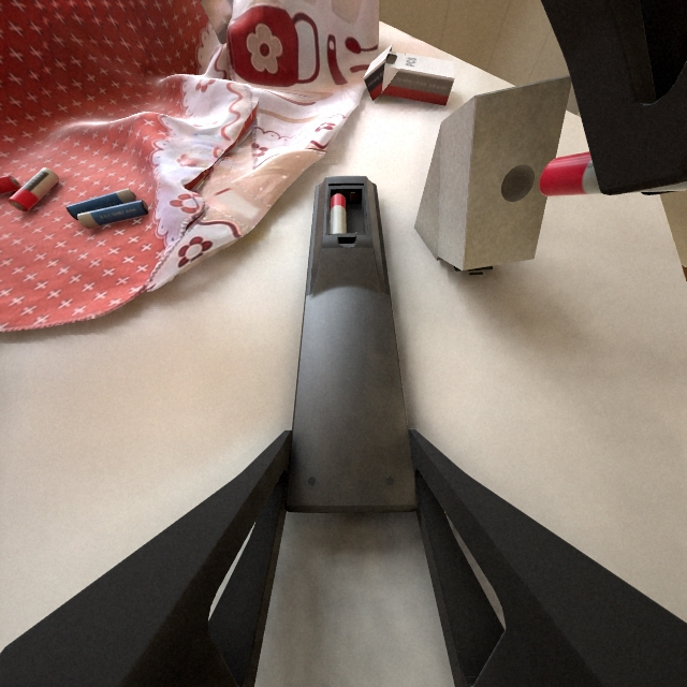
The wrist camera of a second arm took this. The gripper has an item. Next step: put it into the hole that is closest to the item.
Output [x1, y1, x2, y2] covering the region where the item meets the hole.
[360, 110, 620, 370]
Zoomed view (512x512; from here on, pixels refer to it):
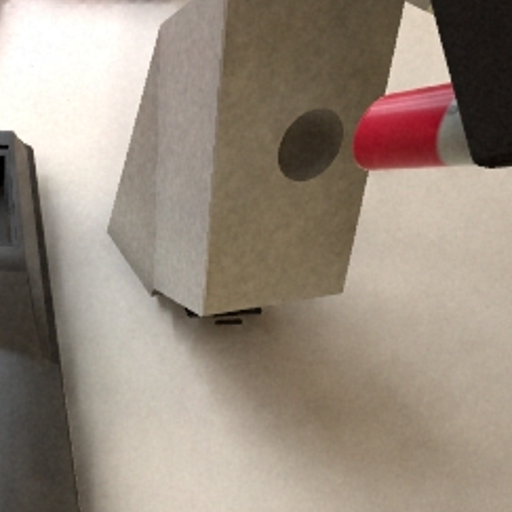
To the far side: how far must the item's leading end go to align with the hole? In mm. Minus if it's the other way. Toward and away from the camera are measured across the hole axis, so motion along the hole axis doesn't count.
11.1
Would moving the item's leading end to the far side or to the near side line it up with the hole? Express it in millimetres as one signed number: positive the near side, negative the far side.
-11.1
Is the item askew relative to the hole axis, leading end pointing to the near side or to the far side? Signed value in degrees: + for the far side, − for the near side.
-11
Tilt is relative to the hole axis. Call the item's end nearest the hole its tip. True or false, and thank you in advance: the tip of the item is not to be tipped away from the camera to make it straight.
False
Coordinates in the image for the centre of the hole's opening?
[310, 145]
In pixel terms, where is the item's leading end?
[373, 134]
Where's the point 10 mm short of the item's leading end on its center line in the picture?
[436, 126]
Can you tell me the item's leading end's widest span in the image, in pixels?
80 px
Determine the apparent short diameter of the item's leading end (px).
48 px
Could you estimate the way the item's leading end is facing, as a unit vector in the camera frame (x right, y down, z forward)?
[-0.20, -0.47, 0.86]
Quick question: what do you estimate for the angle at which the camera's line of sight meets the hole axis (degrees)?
31 degrees
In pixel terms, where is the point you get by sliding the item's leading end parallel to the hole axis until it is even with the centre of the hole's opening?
[260, 146]
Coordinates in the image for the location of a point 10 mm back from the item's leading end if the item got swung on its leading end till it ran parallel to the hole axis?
[423, 128]
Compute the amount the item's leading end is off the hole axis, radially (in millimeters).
11.2 mm
